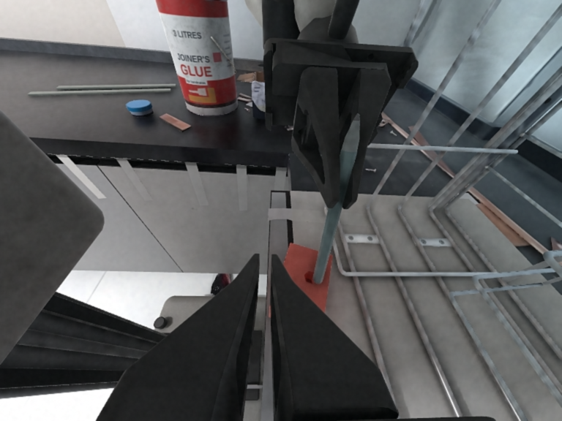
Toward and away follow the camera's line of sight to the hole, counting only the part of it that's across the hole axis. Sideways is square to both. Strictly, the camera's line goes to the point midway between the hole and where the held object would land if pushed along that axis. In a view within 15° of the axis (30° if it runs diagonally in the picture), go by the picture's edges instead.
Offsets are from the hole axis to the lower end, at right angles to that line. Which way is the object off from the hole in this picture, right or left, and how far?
Right, 7 mm
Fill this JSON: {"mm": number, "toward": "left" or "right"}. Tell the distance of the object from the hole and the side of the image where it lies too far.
{"mm": 7, "toward": "right"}
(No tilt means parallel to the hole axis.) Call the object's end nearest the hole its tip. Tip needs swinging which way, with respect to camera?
Away from the camera.
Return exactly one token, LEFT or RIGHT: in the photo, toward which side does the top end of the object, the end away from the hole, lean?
LEFT
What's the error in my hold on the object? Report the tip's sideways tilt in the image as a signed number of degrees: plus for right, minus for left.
9°
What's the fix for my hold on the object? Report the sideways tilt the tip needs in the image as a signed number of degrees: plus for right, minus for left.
-9°
